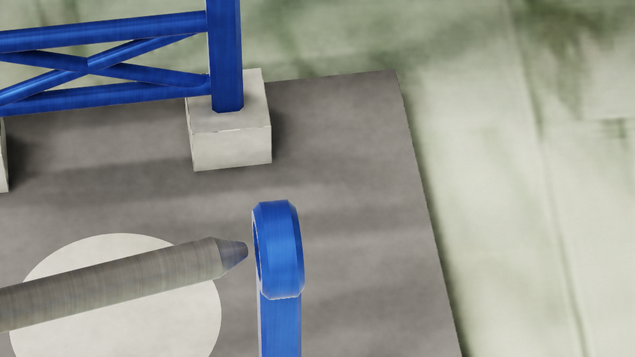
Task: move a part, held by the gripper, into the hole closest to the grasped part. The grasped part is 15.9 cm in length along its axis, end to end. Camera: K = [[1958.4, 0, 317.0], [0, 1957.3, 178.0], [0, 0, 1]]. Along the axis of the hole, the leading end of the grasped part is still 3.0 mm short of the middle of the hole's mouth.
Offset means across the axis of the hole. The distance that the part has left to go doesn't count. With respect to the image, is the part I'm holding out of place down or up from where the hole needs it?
up

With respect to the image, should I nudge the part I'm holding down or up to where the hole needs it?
down

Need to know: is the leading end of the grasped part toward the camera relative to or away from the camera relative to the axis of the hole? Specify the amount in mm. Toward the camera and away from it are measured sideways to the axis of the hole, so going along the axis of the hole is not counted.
Hard to tell from this view: probably between 13.0 mm toward and 7.0 mm away. I'd look again from closer, or from another side.

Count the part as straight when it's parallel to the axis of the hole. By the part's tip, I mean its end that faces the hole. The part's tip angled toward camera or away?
away

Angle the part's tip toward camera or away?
toward

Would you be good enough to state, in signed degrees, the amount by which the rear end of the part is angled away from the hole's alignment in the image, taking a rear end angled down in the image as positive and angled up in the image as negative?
+7.3°

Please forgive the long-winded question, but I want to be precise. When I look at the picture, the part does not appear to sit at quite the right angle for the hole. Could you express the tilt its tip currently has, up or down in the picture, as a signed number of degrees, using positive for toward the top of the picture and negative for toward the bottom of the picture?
+7.3°

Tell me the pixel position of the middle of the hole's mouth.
(256,251)

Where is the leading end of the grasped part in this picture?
(246,249)

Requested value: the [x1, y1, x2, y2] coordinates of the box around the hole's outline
[253, 222, 260, 280]

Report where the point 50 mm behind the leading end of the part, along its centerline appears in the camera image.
(75,291)

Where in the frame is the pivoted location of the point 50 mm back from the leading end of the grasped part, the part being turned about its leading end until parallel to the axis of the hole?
(68,269)

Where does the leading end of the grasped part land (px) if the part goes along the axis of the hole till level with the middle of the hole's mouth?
(256,248)

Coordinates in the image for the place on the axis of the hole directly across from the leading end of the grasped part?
(246,253)
